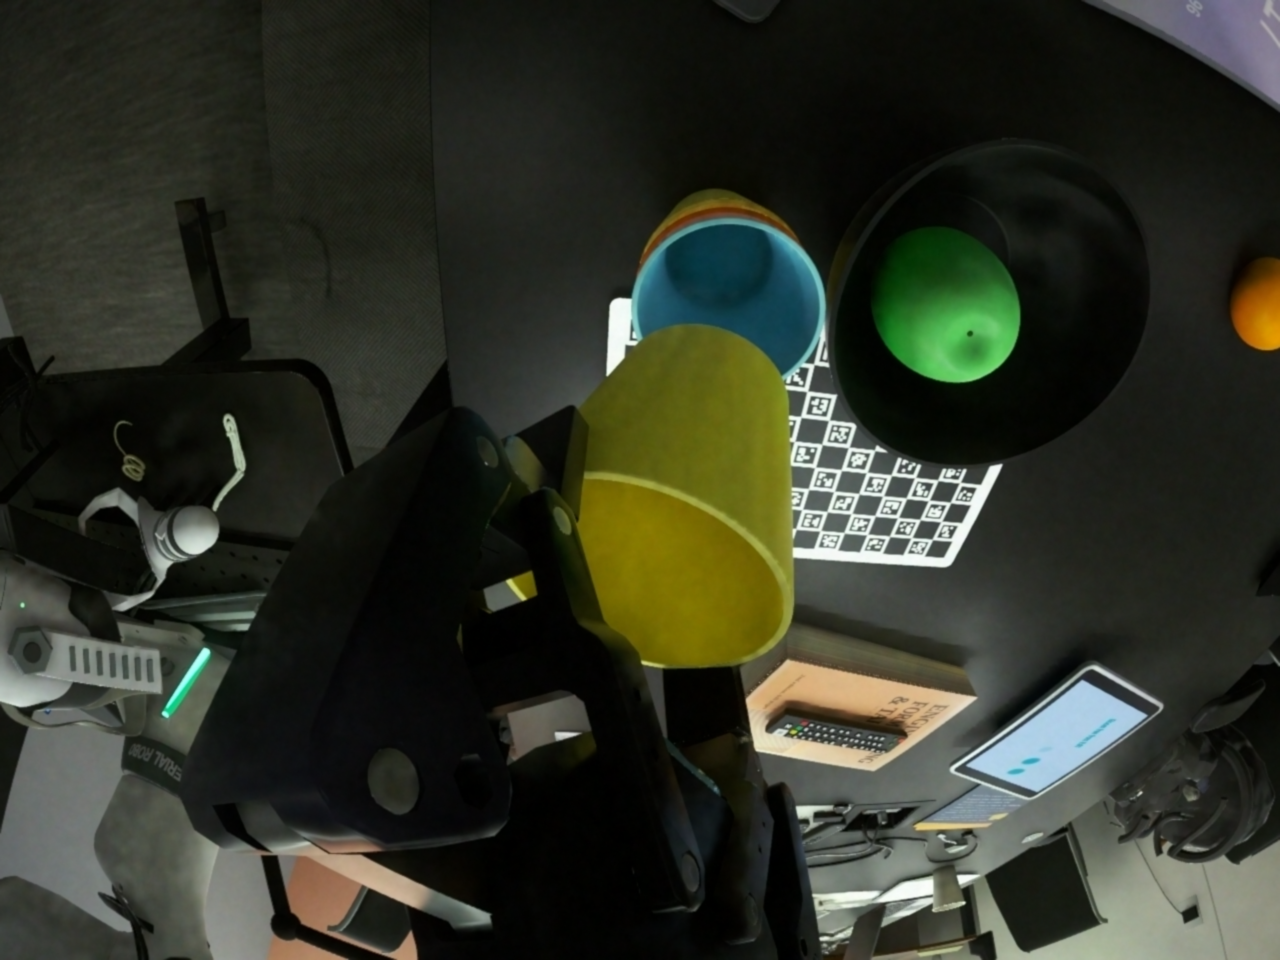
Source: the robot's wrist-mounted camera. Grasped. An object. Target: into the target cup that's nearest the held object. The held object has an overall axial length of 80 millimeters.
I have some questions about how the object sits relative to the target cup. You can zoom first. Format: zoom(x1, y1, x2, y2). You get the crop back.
zoom(460, 80, 970, 590)
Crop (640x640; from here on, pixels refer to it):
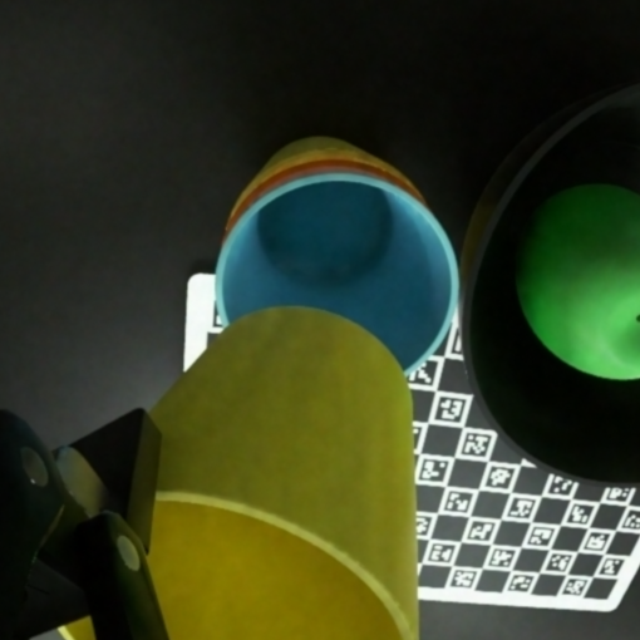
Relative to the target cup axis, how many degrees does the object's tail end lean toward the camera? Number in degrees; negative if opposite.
-4
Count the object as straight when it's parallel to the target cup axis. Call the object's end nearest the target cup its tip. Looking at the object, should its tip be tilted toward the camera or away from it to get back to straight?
away
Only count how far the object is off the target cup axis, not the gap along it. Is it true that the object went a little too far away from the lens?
Yes
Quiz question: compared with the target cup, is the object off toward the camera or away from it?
Away from it
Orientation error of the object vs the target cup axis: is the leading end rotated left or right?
Right
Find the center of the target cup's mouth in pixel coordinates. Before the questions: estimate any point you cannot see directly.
(338, 292)
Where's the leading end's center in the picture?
(305, 397)
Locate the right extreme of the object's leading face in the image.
(412, 402)
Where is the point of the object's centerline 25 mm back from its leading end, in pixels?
(283, 457)
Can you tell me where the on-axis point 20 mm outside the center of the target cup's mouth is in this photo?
(342, 318)
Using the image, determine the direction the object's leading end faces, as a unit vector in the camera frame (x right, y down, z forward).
[0.29, -0.68, 0.68]
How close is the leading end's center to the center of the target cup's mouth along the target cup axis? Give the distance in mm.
48 mm
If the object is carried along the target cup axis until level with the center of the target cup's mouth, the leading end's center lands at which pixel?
(300, 323)
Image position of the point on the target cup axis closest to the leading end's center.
(350, 361)
